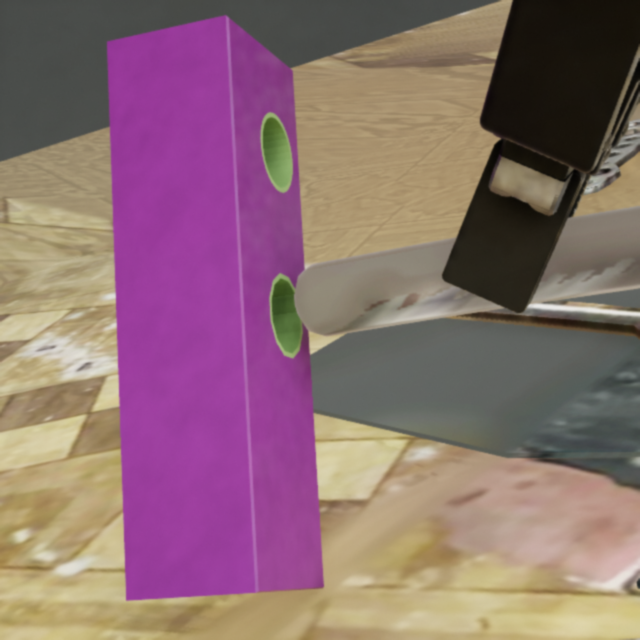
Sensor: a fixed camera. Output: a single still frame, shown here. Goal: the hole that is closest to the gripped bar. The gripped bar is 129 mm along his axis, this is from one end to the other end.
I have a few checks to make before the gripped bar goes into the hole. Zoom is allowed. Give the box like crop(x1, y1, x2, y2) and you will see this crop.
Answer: crop(190, 250, 470, 530)
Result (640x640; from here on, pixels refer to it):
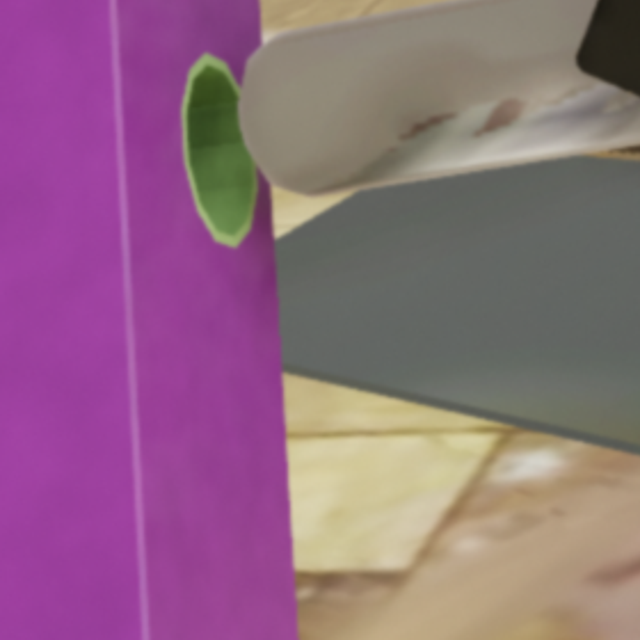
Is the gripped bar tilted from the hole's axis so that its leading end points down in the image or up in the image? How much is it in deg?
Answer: down, 1 deg
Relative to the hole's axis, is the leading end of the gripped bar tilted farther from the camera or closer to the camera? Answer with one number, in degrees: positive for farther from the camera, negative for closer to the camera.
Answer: 4
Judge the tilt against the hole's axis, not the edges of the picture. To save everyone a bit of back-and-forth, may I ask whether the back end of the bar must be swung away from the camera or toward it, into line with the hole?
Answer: Away
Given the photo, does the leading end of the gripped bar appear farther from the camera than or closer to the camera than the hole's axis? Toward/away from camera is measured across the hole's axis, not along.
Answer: closer
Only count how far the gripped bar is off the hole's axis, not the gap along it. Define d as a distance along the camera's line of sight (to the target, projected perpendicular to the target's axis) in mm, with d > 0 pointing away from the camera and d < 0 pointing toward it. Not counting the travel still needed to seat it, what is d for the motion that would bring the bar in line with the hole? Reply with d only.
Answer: 2.6
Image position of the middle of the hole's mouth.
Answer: [220, 150]
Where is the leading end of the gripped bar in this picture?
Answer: [250, 121]
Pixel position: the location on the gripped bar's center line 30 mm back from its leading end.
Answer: [485, 83]
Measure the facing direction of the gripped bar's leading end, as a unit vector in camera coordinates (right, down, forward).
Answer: [-0.90, 0.14, 0.41]
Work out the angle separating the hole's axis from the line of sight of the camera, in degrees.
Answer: 68 deg
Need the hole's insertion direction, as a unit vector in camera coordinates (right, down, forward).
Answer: [-0.93, 0.12, 0.35]
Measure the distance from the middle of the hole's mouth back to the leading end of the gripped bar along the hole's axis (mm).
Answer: 5.3 mm
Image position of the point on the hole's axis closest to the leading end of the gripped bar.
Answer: [261, 145]
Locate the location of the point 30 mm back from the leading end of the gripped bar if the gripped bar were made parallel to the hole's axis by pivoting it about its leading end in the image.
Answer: [491, 88]
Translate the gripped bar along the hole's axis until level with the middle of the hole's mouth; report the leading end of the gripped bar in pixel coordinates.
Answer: [209, 127]
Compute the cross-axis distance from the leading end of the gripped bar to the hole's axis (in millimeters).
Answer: 3.9 mm
